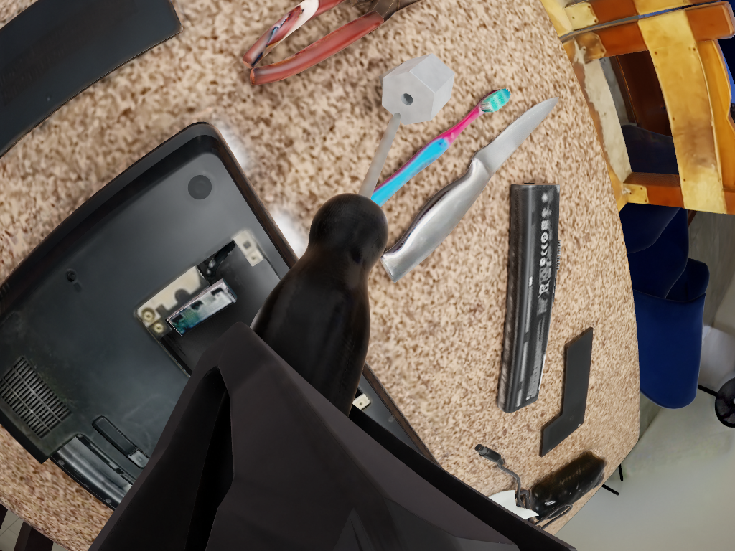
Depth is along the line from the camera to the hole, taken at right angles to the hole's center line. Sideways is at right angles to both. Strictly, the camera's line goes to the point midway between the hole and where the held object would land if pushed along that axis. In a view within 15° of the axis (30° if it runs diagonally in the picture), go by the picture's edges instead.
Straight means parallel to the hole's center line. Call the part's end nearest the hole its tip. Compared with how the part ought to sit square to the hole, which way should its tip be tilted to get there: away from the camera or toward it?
Toward it

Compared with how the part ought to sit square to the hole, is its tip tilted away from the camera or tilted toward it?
Away from the camera

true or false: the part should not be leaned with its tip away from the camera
true

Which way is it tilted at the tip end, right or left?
left

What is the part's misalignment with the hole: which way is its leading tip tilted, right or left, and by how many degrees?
Left, 10.4 degrees

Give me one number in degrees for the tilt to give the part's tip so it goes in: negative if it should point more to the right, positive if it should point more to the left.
-10.4°

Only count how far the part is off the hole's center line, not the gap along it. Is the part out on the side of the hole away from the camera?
Yes

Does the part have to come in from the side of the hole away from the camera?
Yes
